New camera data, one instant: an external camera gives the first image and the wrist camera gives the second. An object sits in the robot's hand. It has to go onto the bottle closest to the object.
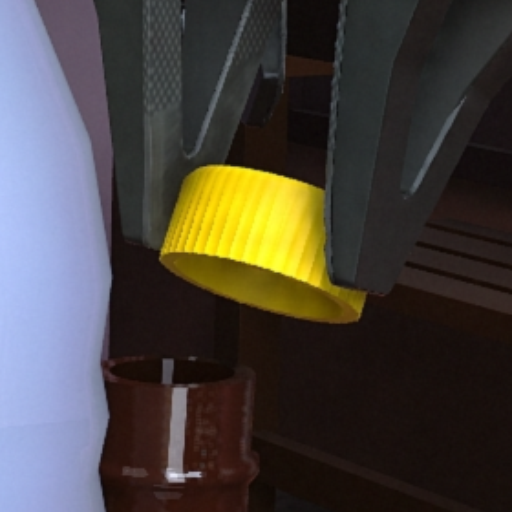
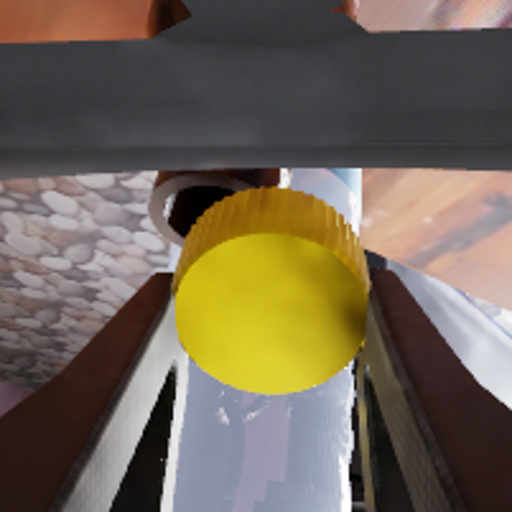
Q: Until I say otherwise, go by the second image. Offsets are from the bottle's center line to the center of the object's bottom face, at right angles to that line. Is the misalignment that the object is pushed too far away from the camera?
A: No

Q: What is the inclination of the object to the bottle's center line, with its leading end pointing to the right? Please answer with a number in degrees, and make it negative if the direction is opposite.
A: -1
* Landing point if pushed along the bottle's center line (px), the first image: [256, 376]
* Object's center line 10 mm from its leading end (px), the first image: [278, 225]
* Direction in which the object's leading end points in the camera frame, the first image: [-0.30, 0.94, -0.13]
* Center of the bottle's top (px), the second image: [214, 218]
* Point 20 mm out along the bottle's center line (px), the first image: [175, 240]

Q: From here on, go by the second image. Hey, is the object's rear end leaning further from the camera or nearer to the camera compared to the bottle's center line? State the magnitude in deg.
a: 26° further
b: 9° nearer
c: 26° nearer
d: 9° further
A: c

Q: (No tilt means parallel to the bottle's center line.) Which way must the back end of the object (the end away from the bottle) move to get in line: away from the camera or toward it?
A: Away from the camera
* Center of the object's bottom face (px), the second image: [271, 271]
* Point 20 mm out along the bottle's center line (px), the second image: [196, 310]
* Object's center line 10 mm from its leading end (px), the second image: [270, 304]
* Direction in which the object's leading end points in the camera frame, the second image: [0.09, -0.46, 0.89]
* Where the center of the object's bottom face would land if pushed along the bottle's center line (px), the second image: [279, 209]
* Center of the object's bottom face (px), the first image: [259, 288]
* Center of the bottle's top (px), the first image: [172, 371]

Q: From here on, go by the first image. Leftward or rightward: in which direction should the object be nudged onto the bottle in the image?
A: Leftward

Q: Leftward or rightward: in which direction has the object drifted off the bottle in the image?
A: Rightward
